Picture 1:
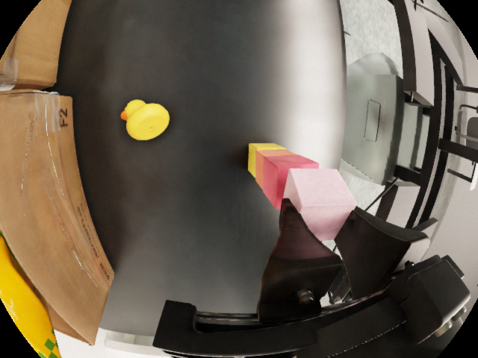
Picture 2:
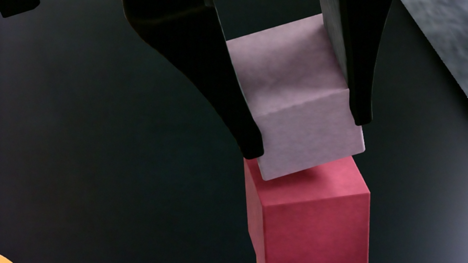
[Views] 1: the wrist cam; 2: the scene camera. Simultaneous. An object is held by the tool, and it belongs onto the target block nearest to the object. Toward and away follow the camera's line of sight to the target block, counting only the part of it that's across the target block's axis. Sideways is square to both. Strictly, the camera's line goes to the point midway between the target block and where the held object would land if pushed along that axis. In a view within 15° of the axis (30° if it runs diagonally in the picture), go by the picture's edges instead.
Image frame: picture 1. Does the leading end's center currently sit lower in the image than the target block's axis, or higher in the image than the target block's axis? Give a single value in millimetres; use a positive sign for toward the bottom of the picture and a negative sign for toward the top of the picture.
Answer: -3
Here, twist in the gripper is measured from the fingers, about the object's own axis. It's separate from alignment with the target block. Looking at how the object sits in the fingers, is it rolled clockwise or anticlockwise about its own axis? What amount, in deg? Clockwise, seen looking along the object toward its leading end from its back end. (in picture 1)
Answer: 0°
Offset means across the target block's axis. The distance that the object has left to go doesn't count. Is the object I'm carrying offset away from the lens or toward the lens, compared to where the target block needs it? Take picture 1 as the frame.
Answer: It's offset toward the lens.
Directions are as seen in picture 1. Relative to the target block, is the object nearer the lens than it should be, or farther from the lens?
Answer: Nearer
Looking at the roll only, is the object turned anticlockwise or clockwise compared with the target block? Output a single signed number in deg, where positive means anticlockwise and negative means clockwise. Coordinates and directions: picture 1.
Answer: 0
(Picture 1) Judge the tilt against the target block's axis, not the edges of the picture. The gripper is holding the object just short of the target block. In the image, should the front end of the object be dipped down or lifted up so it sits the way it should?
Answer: down
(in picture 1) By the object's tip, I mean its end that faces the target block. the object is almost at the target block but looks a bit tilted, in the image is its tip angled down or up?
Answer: its tip is angled up.
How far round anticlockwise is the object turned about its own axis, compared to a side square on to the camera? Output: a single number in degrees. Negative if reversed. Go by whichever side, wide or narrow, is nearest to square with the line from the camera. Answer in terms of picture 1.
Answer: -30
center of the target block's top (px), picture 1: [298, 186]
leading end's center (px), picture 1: [308, 188]
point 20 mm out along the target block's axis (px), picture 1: [311, 197]
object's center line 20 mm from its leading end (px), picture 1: [316, 209]
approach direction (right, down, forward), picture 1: [-0.19, -0.33, 0.92]
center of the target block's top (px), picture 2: [304, 170]
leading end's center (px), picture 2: [301, 128]
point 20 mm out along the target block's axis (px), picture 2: [304, 119]
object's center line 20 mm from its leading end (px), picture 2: [292, 90]
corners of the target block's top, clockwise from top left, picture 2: [242, 149], [343, 136], [371, 192], [261, 207]
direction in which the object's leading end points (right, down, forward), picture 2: [0.20, 0.61, 0.76]
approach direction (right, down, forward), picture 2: [0.04, 0.86, 0.51]
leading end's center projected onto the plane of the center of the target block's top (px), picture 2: [301, 163]
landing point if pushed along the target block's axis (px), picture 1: [299, 181]
